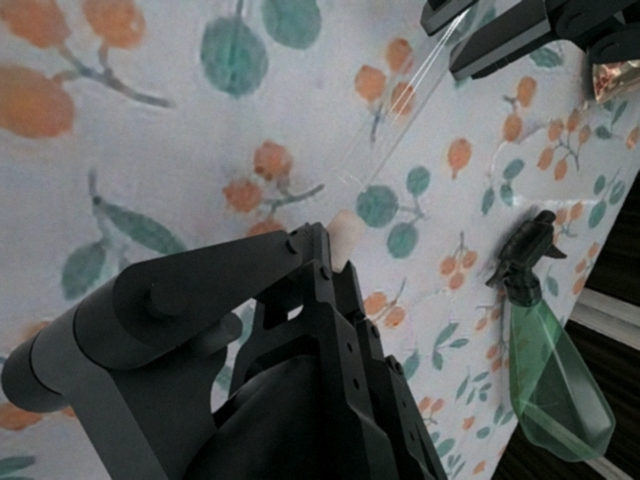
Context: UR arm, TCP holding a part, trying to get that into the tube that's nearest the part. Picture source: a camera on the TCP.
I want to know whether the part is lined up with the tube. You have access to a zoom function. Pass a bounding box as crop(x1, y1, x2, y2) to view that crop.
crop(270, 160, 410, 300)
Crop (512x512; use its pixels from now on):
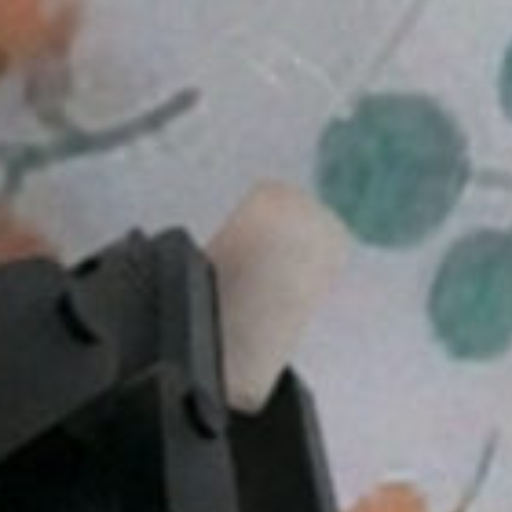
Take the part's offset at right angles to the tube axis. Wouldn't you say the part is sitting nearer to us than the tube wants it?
No
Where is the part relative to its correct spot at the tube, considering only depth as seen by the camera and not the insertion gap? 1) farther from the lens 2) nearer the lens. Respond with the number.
1
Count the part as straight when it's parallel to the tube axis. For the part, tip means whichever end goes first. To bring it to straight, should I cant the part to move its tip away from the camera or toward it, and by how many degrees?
Tip toward the camera, 16.2°
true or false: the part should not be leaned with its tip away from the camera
true
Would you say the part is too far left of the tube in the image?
No
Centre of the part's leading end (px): (302, 215)
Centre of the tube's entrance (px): (287, 76)
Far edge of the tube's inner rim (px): (282, 89)
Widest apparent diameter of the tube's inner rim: 133 px
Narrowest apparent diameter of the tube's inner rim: 29 px
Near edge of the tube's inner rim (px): (293, 62)
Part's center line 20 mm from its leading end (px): (225, 329)
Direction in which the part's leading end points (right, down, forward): [0.55, -0.79, 0.27]
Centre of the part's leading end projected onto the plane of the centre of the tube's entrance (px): (354, 139)
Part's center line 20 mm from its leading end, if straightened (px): (222, 333)
